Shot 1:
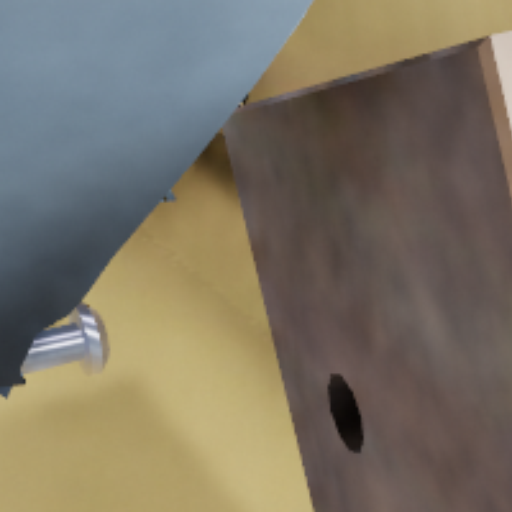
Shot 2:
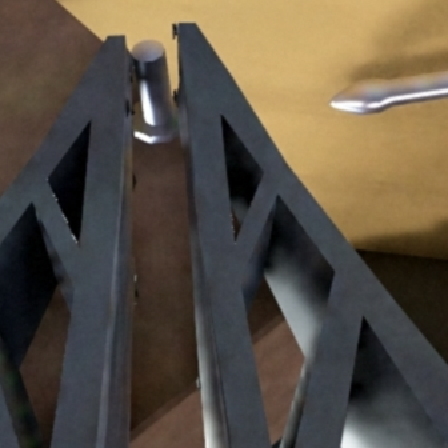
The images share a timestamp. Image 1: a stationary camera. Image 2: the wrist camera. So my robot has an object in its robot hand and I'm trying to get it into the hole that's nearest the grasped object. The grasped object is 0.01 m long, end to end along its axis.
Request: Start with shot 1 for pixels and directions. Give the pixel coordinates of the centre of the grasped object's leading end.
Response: [104, 334]

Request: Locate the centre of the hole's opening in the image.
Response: [345, 413]

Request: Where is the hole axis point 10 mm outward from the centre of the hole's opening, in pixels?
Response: [219, 452]

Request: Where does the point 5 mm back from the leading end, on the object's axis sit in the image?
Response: [34, 351]

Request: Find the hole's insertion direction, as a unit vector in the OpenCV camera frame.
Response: [0.86, -0.23, 0.46]

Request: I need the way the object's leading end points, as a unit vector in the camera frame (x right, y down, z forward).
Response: [0.86, -0.21, 0.46]

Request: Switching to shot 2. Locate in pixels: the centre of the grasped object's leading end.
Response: [161, 128]

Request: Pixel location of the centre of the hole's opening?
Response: [108, 184]

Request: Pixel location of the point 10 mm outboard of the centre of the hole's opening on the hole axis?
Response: [92, 122]

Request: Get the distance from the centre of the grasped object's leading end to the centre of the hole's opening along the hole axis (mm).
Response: 16 mm

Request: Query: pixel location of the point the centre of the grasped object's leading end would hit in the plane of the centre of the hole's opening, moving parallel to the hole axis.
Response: [179, 231]

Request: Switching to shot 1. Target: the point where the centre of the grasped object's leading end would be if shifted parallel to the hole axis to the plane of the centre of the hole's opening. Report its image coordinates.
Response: [304, 280]

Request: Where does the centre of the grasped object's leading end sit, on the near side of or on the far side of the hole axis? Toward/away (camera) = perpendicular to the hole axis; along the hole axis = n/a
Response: far side

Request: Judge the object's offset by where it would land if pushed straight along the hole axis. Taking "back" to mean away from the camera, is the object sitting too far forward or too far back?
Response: too far back

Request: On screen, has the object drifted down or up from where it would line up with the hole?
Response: Up
